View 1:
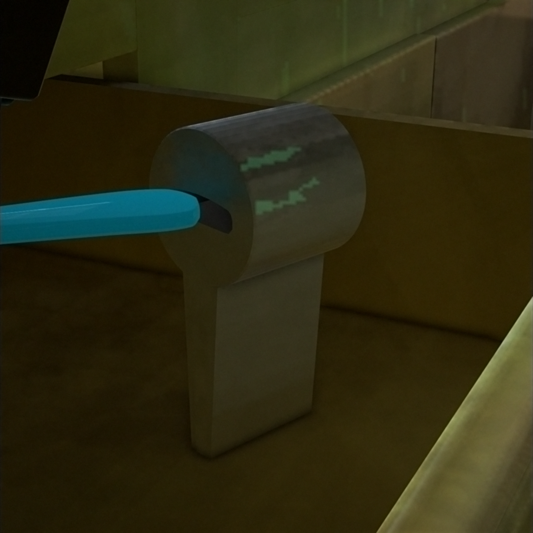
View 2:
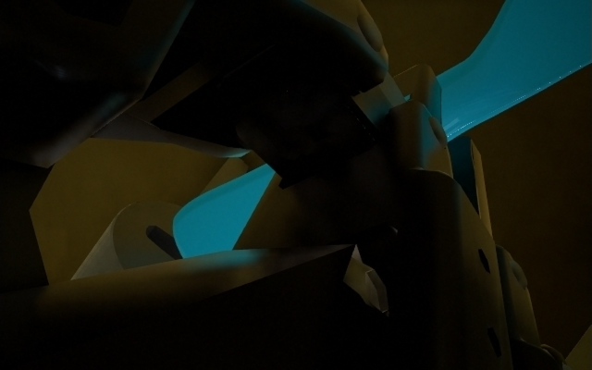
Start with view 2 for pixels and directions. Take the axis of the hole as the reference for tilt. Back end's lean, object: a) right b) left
a
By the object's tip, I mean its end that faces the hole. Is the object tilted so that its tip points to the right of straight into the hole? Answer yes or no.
no
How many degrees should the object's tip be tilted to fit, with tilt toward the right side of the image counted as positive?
18°
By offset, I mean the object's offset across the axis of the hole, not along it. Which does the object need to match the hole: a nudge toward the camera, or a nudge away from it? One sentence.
It needs a nudge away from the camera.
